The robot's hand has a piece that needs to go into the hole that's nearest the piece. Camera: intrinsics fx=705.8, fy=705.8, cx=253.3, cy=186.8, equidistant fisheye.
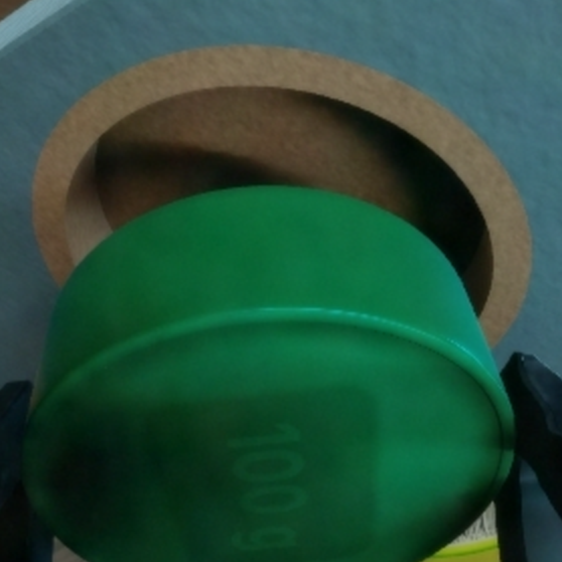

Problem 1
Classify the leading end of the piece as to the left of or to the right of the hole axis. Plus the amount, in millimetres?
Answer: Right, 1.8 mm

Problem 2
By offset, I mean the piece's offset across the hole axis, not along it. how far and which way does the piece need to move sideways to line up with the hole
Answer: 1.8 mm left
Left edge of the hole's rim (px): (65, 227)

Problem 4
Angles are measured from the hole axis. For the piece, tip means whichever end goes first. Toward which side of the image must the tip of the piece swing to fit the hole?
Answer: Right
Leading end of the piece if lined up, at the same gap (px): (258, 332)
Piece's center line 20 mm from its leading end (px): (270, 474)

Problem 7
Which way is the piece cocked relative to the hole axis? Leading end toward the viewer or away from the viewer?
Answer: Away
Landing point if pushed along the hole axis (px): (274, 314)
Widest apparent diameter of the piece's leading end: 425 px
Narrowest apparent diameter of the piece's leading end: 308 px
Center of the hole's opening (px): (271, 273)

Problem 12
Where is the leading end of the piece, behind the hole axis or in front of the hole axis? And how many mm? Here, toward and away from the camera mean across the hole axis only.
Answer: Behind, 9.7 mm
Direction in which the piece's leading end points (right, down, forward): [-0.05, -0.50, 0.86]
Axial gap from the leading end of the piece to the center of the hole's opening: 11.8 mm
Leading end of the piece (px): (261, 371)
